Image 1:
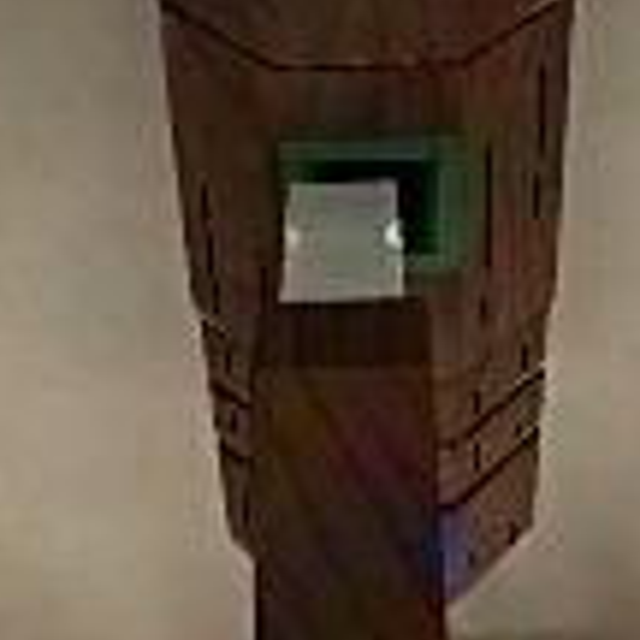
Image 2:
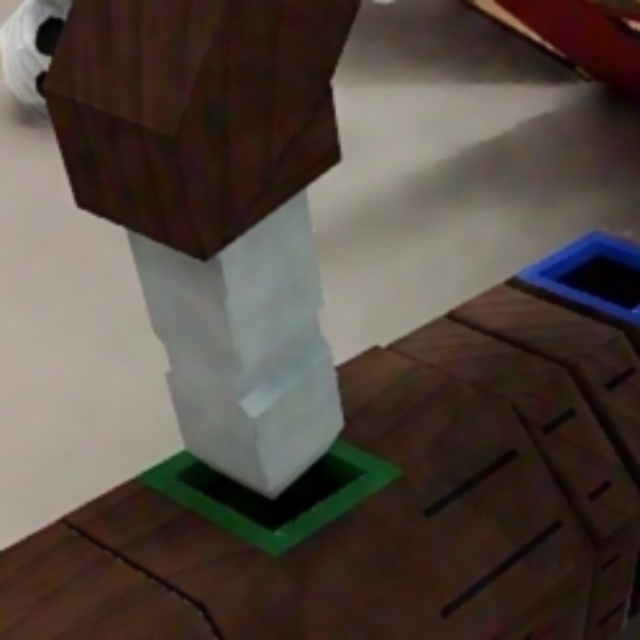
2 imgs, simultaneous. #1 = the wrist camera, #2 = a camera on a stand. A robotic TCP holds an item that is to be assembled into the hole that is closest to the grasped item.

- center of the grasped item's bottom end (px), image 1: [344, 214]
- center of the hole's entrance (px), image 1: [372, 208]
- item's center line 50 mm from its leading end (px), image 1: [346, 477]
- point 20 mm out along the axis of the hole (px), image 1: [378, 326]
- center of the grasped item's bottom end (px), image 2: [269, 460]
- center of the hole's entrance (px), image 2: [270, 474]
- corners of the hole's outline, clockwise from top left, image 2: [178, 476], [268, 426], [361, 472], [273, 528]
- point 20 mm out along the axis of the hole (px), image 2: [270, 312]
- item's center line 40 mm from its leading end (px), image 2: [198, 125]
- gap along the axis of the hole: 5 mm
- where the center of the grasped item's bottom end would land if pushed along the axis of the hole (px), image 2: [270, 500]
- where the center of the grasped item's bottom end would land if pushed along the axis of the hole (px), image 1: [344, 186]
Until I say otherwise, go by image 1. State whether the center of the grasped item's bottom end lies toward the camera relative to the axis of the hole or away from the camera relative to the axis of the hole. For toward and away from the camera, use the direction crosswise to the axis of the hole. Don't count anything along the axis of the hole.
toward
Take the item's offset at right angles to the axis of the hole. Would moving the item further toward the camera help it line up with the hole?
No
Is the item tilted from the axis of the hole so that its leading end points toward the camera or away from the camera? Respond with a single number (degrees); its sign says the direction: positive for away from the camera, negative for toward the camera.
13
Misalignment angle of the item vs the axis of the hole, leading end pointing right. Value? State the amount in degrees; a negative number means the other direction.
1
